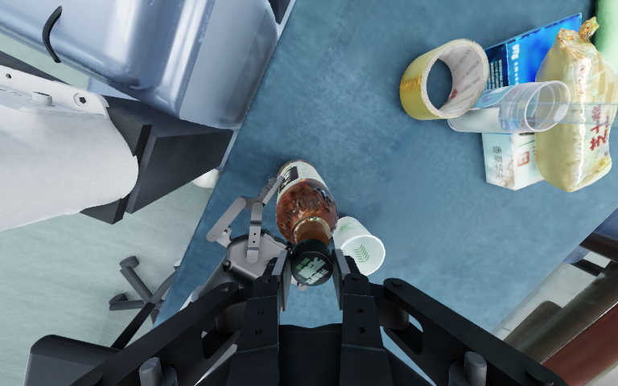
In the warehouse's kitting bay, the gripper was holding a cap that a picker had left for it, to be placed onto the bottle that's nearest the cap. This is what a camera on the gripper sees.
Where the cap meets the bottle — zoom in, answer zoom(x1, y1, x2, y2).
zoom(260, 200, 360, 300)
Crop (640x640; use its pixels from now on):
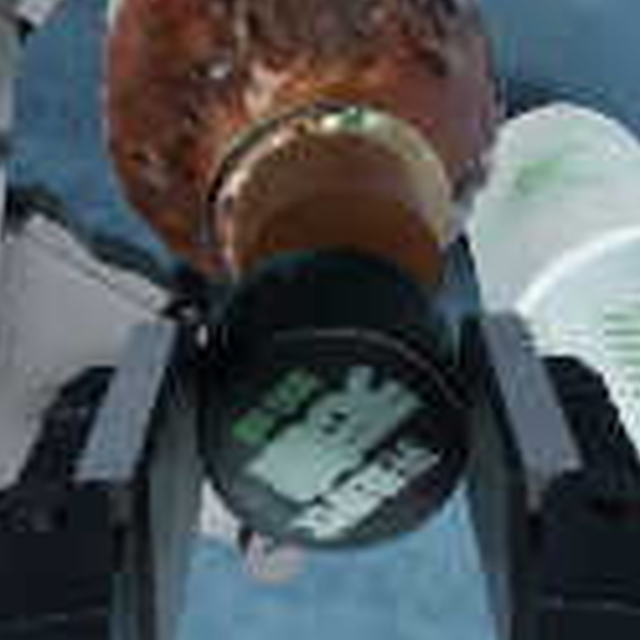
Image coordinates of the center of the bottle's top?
(342, 281)
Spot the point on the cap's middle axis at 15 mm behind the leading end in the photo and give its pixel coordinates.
(330, 439)
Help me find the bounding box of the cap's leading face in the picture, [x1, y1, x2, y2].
[202, 245, 456, 465]
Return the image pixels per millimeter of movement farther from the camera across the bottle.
7.1
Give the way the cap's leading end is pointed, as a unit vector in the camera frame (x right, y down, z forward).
[0.01, -0.29, 0.96]
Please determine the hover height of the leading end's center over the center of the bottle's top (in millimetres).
3.0 mm
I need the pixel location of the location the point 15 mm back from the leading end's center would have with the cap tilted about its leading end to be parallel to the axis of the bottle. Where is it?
(342, 441)
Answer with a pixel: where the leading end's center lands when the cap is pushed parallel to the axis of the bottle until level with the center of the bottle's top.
(327, 343)
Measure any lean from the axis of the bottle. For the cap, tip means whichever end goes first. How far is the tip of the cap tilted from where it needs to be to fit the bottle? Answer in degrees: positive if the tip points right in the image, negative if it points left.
+4.9°
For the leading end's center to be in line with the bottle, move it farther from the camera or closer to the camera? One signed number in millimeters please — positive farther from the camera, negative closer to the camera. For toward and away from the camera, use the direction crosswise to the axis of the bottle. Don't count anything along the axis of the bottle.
-8.4
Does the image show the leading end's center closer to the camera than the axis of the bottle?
no
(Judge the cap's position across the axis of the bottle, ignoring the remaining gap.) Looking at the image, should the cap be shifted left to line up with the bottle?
No
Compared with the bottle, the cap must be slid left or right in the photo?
Right
